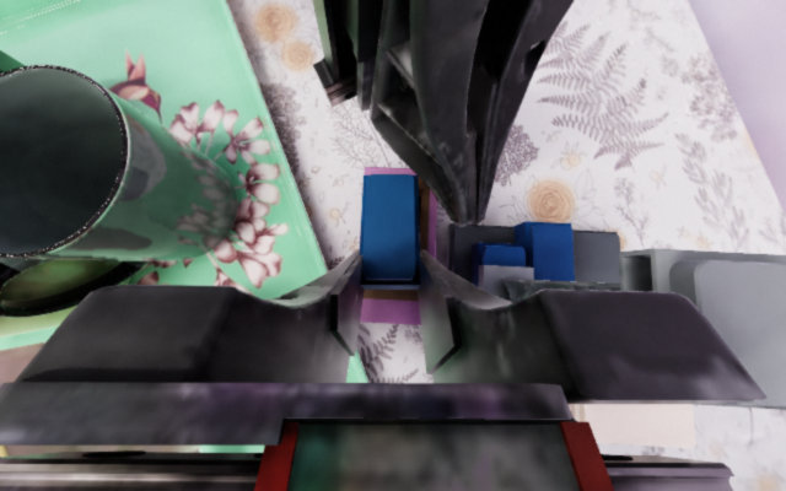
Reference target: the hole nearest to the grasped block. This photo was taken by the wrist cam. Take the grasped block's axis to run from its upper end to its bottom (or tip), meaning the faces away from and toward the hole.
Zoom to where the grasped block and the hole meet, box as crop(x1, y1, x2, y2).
crop(280, 160, 480, 360)
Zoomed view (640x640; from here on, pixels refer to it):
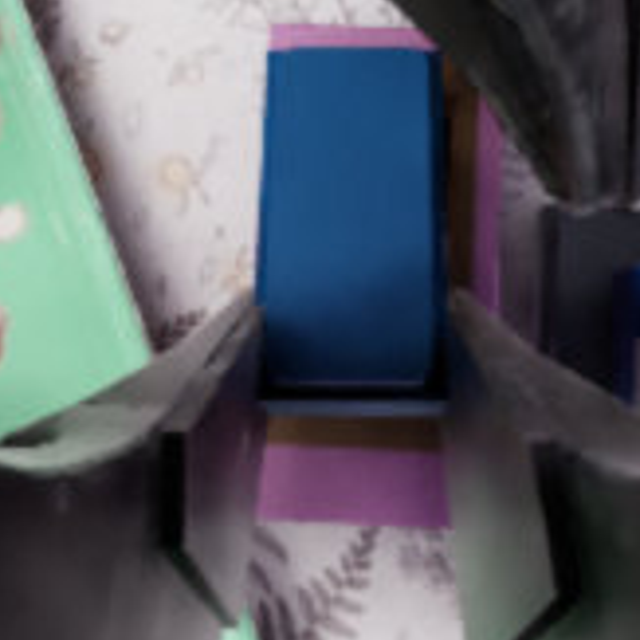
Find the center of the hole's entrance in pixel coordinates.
(371, 246)
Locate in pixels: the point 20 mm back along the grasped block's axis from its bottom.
(351, 211)
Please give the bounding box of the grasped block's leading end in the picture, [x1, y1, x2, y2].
[265, 102, 440, 416]
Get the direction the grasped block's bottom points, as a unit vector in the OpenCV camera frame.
[0.02, 0.29, 0.96]
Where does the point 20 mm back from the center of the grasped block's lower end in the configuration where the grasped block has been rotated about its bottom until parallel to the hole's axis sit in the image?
(352, 232)
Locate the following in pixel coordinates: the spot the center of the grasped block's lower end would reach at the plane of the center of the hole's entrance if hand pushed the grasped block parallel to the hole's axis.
(355, 256)
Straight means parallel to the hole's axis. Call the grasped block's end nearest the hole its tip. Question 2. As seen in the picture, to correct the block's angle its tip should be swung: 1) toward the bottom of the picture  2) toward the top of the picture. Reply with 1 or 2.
2
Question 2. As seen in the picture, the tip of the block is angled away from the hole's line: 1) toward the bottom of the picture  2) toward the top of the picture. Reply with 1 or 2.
1
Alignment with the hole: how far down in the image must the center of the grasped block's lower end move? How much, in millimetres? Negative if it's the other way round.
-2.1
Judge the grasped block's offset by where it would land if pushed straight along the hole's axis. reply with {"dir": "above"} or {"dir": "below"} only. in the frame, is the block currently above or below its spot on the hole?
{"dir": "below"}
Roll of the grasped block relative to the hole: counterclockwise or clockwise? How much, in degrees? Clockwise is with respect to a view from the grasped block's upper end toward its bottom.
Counterclockwise, 2.3°
